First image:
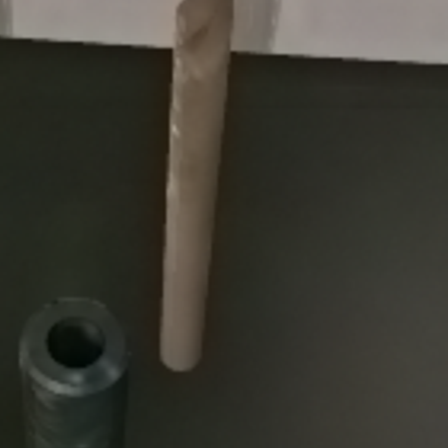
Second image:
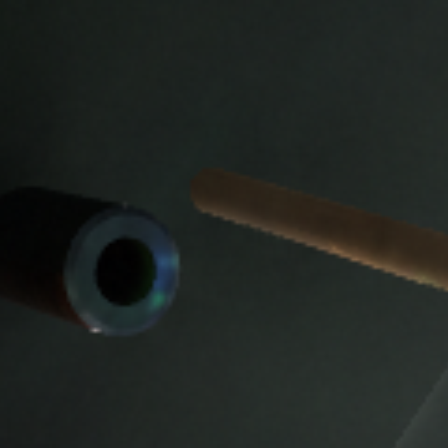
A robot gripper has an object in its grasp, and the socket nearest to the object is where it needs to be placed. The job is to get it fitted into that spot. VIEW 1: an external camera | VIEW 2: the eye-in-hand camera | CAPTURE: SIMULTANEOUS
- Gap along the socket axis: 0.3 mm
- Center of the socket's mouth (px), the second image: (125, 271)
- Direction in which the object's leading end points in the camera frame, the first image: [-0.04, 0.65, 0.76]
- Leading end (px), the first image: (180, 354)
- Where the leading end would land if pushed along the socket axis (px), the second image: (205, 188)
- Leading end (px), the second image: (208, 188)
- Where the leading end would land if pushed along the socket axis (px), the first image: (180, 357)
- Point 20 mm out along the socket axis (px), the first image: (78, 138)
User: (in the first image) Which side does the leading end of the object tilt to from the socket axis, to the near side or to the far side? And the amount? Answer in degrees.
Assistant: 2° to the far side
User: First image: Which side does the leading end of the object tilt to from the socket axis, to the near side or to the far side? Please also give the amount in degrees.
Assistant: 2° to the far side
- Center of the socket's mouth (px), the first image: (75, 342)
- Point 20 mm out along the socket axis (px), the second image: (292, 317)
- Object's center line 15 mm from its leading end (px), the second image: (336, 228)
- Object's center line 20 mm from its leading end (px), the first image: (193, 165)
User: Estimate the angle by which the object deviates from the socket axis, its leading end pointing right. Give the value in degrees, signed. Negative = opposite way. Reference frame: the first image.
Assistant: 2
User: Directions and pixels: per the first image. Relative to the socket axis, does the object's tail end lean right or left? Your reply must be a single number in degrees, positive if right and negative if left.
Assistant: -2
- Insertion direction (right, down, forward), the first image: [-0.07, 0.67, 0.74]
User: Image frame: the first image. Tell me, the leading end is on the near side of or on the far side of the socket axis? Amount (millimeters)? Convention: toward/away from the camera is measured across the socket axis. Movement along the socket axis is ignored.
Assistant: 0.4 mm to the near side
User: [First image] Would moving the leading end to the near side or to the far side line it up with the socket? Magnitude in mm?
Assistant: 0.4 mm to the far side
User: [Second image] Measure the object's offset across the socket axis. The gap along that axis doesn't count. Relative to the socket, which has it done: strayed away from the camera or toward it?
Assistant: away
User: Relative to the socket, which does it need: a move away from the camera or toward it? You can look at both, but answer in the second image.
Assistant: toward
